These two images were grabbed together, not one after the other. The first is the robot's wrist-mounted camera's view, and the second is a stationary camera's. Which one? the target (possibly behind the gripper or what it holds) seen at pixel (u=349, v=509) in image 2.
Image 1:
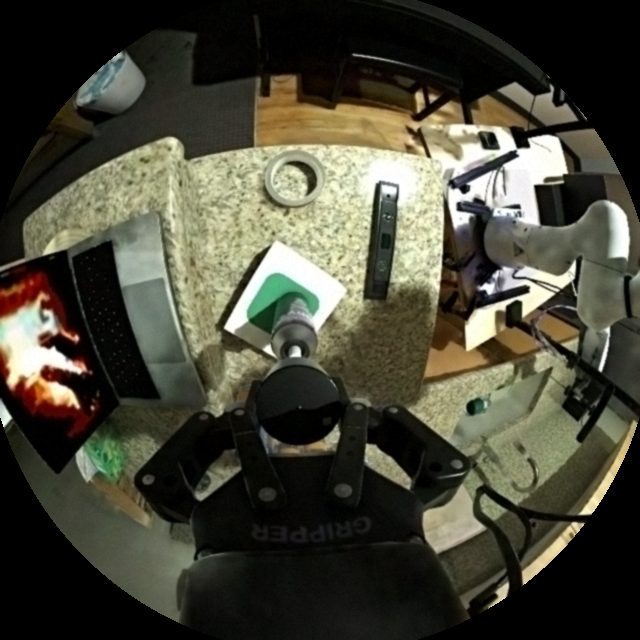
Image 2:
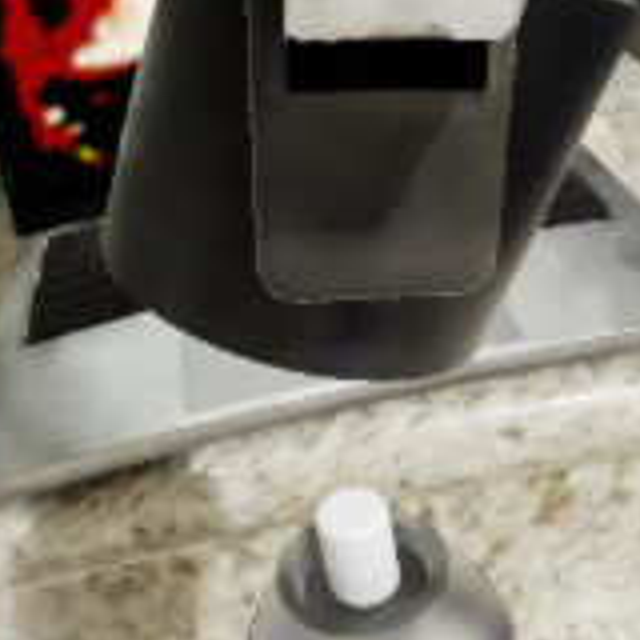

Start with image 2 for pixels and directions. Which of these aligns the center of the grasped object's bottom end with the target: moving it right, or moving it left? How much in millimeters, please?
0.2 mm right
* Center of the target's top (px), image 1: (295, 359)
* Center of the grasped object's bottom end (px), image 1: (297, 389)
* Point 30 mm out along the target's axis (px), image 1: (296, 378)
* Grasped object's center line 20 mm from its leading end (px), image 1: (297, 395)
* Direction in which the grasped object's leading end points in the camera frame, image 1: [-0.11, 0.06, 0.99]
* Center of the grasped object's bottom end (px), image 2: (300, 266)
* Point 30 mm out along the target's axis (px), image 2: (318, 354)
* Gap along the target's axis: 44.4 mm
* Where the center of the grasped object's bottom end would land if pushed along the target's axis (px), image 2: (349, 511)
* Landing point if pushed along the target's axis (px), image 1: (295, 359)
